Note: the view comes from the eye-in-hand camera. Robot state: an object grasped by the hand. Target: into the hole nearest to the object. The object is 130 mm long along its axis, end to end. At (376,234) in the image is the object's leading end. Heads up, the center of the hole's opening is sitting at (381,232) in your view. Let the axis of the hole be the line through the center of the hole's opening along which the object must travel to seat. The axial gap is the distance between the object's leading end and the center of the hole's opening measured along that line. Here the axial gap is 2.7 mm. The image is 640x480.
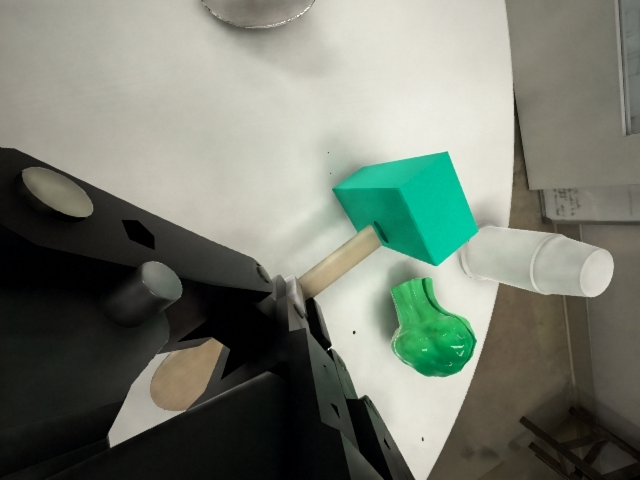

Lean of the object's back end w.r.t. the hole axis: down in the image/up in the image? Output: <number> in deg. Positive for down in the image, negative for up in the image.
0
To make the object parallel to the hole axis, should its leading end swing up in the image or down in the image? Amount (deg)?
0°
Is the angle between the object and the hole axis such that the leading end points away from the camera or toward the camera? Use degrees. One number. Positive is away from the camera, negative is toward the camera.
0
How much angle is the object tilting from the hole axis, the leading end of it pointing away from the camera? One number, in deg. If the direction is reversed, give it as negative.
0
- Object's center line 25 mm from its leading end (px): (339,262)
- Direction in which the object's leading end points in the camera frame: [0.79, -0.59, 0.15]
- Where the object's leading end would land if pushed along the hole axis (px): (380,231)
